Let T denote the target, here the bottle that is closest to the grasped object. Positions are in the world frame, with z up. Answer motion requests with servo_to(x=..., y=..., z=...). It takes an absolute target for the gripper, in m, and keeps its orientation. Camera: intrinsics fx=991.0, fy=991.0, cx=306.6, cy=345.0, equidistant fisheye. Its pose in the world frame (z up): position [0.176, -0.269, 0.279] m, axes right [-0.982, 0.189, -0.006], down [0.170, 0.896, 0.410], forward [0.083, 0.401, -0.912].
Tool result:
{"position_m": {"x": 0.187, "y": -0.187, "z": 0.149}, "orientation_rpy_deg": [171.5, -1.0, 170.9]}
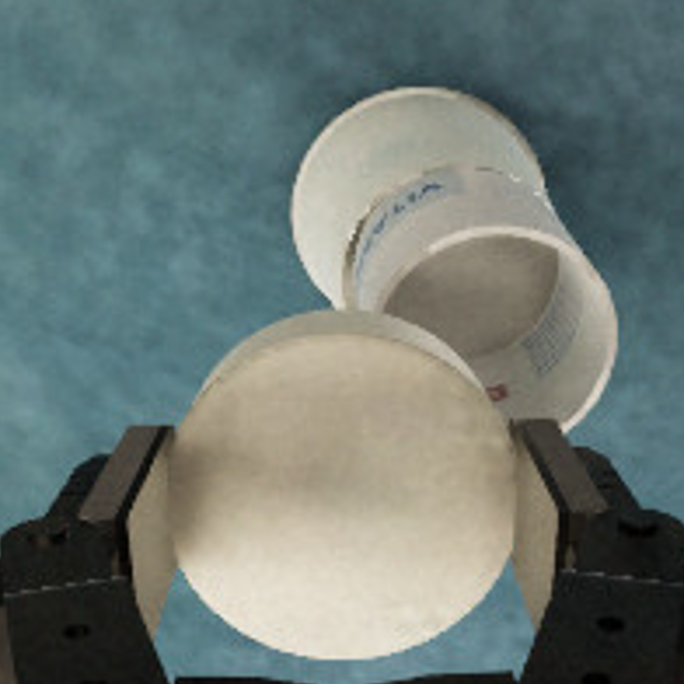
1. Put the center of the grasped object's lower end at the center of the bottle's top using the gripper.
servo_to(x=0.157, y=-0.191, z=0.124)
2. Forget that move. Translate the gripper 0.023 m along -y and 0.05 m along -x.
servo_to(x=0.137, y=-0.210, z=0.149)
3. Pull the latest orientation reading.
[171.5, -1.0, 170.9]
